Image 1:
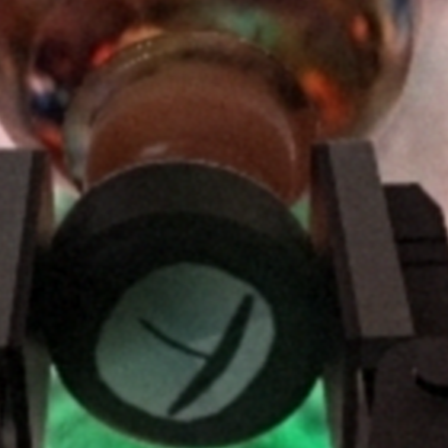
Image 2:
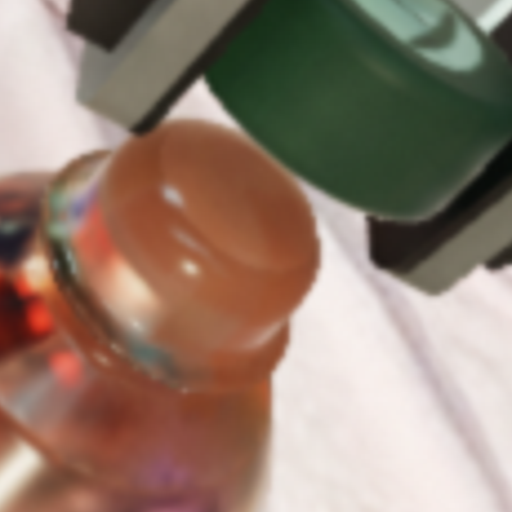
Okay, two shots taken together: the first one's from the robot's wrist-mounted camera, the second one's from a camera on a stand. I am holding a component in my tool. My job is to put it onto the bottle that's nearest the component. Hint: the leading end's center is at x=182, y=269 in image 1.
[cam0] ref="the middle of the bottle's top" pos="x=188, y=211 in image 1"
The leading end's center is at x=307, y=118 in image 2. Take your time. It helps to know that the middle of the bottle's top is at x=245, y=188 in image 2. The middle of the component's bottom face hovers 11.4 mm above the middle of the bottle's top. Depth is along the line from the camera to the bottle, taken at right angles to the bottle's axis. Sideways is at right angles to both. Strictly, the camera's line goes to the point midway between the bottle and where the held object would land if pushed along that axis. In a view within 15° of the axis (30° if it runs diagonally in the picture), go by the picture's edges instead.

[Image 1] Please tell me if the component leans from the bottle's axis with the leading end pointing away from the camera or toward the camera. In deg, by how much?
away, 8°
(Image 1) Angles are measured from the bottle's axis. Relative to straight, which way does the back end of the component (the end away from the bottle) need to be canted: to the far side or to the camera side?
Far side
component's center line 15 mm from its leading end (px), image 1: x=183, y=340
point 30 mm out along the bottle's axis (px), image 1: x=185, y=379
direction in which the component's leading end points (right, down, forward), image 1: [-0.01, -0.42, 0.91]
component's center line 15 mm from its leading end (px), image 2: x=403, y=9
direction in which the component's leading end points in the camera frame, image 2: [-0.57, 0.69, 0.45]
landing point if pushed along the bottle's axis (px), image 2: x=241, y=186
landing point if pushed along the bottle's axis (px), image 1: x=184, y=210
